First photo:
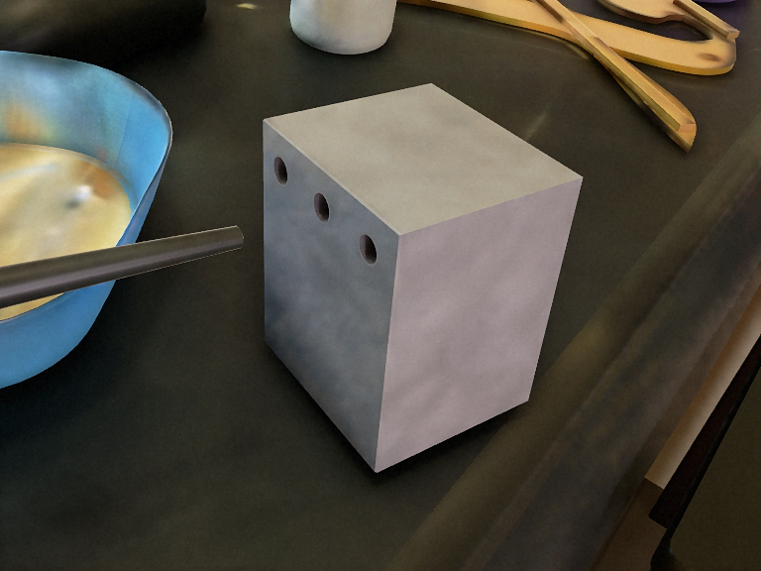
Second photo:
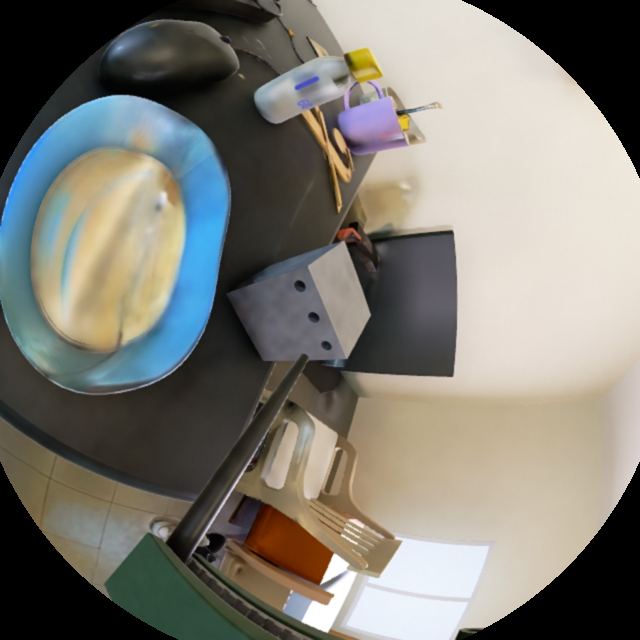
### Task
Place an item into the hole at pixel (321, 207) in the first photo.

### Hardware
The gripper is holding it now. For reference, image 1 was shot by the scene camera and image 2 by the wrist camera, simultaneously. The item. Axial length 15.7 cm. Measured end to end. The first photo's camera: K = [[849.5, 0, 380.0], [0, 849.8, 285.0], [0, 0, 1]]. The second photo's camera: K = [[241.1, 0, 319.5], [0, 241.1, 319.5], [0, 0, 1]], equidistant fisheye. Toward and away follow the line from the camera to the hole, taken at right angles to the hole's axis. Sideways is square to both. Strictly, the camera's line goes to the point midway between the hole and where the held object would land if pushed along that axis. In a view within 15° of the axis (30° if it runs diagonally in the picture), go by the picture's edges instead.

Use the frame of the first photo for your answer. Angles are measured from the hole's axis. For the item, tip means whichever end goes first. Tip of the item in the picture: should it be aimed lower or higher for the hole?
higher

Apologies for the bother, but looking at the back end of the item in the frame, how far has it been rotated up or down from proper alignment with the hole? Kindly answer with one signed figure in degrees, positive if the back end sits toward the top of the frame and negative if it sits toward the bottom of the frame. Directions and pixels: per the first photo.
+4°

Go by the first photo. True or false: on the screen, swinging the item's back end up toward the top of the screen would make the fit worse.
True

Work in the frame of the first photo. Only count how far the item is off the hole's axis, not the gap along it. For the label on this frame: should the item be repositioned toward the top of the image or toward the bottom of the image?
Top

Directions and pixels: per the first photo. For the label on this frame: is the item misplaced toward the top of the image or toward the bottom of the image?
Bottom

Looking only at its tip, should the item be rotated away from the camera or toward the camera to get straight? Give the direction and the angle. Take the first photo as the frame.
Toward the camera, 3°

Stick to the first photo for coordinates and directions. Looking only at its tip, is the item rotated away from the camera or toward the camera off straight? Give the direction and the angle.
Away from the camera, 3°

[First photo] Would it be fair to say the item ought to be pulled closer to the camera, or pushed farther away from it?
pushed

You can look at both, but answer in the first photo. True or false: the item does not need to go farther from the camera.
False

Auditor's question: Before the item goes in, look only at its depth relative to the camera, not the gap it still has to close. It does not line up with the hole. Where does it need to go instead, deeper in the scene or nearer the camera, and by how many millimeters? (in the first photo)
Deeper in the scene, 8 mm
